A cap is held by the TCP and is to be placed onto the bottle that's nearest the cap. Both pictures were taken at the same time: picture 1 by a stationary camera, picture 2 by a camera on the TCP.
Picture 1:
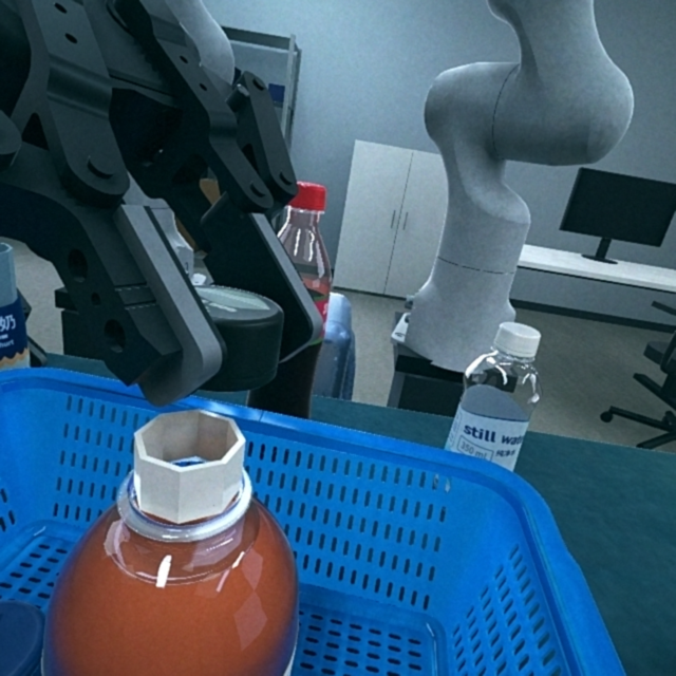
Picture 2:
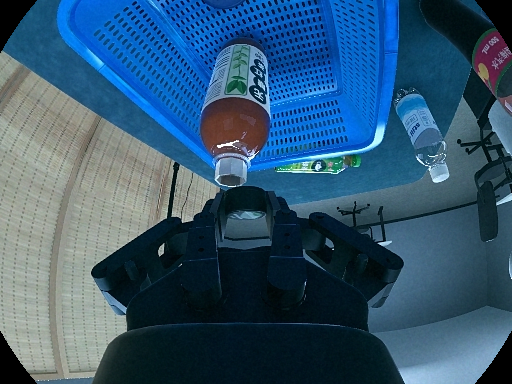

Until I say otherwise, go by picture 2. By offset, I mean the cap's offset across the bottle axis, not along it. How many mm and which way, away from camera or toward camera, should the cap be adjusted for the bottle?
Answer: 7 mm away from the camera.

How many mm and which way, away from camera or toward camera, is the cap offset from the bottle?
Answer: 7 mm toward the camera.

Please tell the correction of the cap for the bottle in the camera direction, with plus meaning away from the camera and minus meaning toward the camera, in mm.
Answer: +7 mm

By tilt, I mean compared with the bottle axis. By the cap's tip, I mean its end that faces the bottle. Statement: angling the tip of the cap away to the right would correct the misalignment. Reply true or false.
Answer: true

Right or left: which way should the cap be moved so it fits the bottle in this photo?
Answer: left

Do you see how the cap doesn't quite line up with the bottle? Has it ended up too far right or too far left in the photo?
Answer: It's ended up too far right.

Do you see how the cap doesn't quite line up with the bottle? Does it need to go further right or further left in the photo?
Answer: It needs to go further left.
